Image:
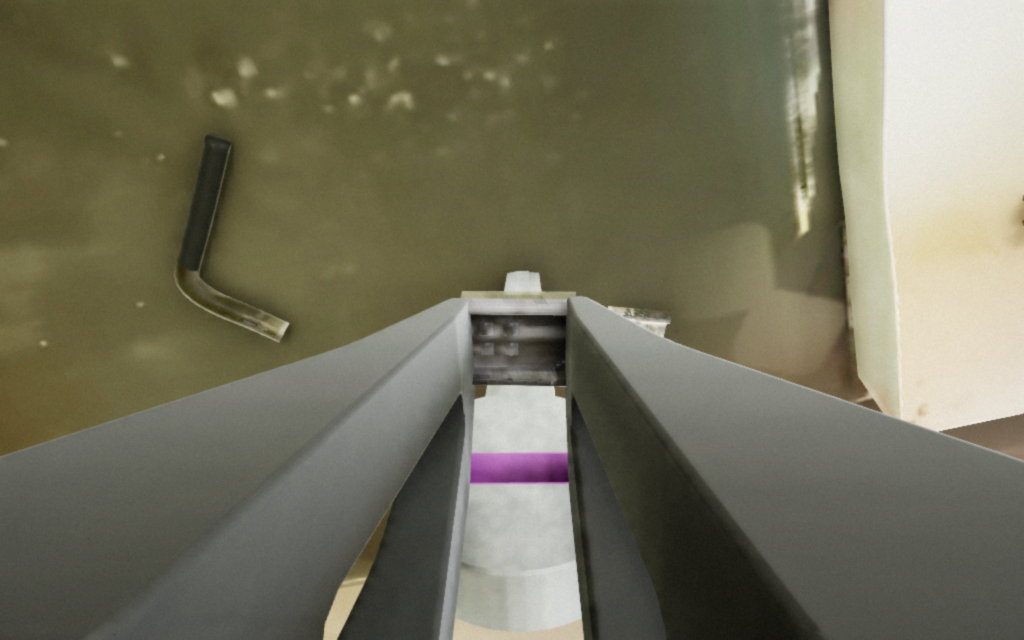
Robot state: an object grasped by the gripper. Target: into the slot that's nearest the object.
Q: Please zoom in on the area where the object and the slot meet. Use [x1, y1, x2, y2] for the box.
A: [350, 230, 690, 570]
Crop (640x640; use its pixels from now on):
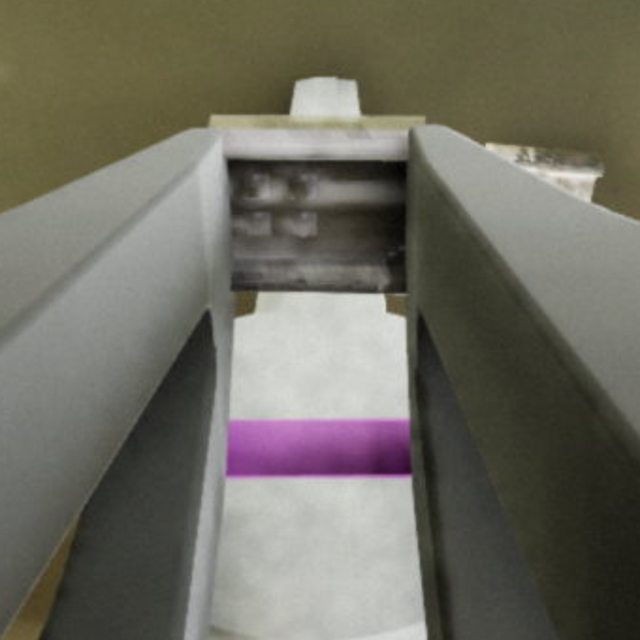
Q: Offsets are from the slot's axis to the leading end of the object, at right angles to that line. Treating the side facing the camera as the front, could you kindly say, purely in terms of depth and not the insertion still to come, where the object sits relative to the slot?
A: In front of it
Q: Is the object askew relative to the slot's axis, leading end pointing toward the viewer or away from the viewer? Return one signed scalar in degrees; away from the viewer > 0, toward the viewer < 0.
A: -1
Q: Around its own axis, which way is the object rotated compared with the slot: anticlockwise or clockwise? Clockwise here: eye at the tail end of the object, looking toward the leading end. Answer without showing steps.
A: clockwise
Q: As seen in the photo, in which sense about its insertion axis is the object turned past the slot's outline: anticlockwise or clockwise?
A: clockwise
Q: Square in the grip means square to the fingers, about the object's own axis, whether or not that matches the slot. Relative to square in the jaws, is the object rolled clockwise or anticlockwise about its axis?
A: clockwise
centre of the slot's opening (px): (316, 447)
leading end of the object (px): (320, 283)
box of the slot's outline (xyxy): [208, 421, 424, 475]
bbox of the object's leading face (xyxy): [215, 266, 422, 301]
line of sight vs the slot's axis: 47°
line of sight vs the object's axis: 54°
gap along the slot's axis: 18.6 mm
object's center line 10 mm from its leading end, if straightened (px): (316, 169)
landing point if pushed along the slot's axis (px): (325, 467)
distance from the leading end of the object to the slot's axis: 2.4 mm
